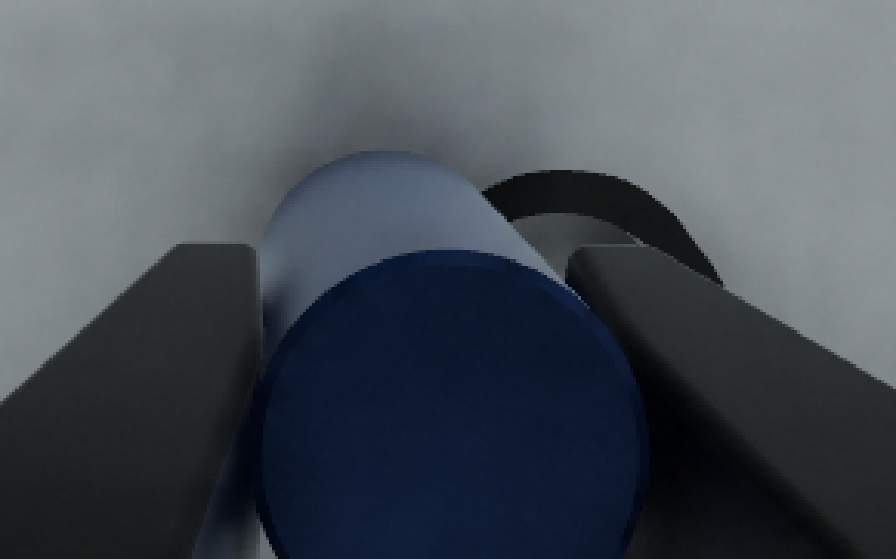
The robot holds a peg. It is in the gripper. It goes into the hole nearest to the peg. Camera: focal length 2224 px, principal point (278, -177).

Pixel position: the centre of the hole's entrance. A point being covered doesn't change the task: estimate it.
(559, 352)
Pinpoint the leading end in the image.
(384, 279)
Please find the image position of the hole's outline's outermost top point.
(558, 212)
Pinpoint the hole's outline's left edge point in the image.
(420, 352)
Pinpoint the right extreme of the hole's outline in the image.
(698, 352)
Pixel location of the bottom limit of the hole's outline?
(560, 494)
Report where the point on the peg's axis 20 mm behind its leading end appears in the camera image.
(403, 330)
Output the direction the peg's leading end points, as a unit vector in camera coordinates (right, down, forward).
[0.00, 0.07, 1.00]
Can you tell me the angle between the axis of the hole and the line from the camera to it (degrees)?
12°
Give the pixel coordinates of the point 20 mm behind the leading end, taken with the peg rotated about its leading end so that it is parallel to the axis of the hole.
(408, 332)
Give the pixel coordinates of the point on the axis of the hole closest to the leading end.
(559, 353)
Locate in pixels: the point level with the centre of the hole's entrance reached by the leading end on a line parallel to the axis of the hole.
(384, 279)
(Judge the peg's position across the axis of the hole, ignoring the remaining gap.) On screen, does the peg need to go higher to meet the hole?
No
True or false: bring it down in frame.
True
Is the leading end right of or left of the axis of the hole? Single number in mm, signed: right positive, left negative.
-10.8
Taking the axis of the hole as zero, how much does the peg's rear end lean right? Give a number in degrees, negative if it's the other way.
-1
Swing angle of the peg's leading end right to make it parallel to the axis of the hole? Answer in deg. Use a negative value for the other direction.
-1
